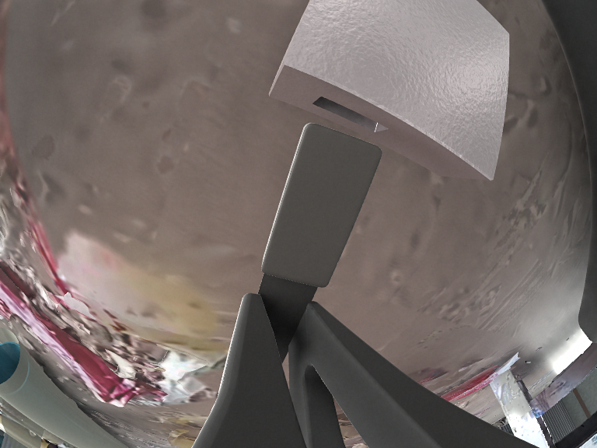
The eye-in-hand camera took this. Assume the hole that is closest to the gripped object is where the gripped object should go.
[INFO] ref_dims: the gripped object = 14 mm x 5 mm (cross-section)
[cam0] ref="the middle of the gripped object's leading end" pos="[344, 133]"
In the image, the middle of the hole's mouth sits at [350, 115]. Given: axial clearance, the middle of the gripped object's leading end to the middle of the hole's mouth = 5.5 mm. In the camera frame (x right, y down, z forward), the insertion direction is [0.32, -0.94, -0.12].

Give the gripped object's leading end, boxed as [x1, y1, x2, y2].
[305, 120, 385, 148]
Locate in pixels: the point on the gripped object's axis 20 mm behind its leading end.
[308, 234]
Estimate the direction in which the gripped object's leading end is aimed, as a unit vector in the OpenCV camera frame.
[0.30, -0.88, -0.36]
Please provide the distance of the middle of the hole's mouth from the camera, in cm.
5.3 cm
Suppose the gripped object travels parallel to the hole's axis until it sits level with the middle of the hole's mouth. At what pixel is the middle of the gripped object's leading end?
[353, 106]
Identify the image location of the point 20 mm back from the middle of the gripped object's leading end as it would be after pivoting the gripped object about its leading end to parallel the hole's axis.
[307, 242]
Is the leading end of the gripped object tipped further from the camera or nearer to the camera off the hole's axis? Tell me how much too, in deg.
nearer, 14.6 deg
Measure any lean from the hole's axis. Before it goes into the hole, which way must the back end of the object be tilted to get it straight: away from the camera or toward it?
The back end must be tilted 14.6° toward the camera.
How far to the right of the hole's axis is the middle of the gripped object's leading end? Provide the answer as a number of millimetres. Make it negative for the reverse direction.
0.1
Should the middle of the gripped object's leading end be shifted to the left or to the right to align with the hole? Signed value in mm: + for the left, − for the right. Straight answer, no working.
0.1
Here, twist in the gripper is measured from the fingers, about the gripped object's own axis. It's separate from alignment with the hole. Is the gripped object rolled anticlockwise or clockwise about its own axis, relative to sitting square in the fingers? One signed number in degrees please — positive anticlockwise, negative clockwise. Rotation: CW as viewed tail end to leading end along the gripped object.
9.2
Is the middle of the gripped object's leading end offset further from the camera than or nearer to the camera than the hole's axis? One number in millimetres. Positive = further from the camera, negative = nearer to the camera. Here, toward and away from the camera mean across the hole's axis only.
-5.4
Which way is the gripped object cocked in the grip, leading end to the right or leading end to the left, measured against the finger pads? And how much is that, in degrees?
left, 0.1 deg
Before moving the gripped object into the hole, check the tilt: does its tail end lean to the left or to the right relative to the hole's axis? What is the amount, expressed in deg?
left, 1.0 deg
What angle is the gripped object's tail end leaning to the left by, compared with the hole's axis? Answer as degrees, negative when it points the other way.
1.0
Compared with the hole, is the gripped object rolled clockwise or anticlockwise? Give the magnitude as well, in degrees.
anticlockwise, 7.8 deg
